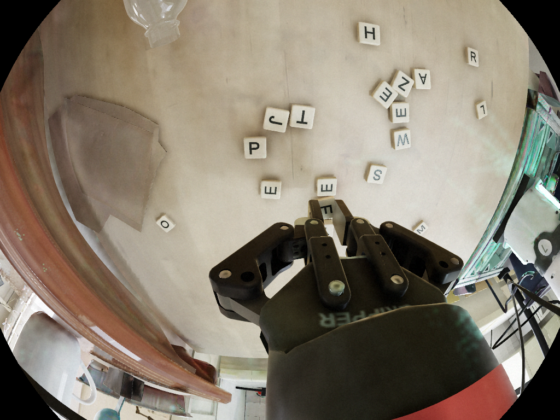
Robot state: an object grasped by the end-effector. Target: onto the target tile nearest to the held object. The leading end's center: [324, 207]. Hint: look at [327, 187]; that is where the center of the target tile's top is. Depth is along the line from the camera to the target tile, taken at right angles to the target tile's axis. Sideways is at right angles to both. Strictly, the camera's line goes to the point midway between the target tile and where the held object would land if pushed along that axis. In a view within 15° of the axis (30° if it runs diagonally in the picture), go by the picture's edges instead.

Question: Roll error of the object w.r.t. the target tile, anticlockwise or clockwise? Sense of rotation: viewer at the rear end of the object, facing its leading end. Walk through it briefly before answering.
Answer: Across its leading end, its midline runs from [313, 209] to [335, 205]
Matched to the target tile, that would run from [312, 207] to [335, 207]
So it's rolled about 11° anticlockwise
Final answer: anticlockwise
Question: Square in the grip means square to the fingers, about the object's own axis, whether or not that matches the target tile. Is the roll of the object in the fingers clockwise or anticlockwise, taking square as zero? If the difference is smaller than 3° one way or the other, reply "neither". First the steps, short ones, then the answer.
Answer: Across its leading end, its midline runs from [313, 209] to [335, 205]
Square in the fingers, that would run from [312, 207] to [335, 207]
So it's rolled about 14° anticlockwise
Final answer: anticlockwise
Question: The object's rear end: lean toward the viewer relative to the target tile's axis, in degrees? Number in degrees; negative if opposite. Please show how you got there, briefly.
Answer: Leading end at [324, 207]
10 mm back along its center line: [326, 213]
If it were straight, that would be at [326, 214]
The difference has a component of 0.7 px toward the viewer
At about 1.0 px/mm, that's 0.7 / 1.0 = 0.7 mm
Its rear end leans asin(0.7 / 10) = 4° that way, so its leading end points away from the viewer
Final answer: 4
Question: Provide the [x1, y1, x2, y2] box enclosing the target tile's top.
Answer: [316, 178, 337, 196]
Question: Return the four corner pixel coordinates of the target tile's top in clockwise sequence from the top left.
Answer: [317, 179], [337, 178], [335, 195], [316, 196]
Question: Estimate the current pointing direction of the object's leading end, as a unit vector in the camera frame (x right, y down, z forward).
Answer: [0.03, -0.51, 0.86]
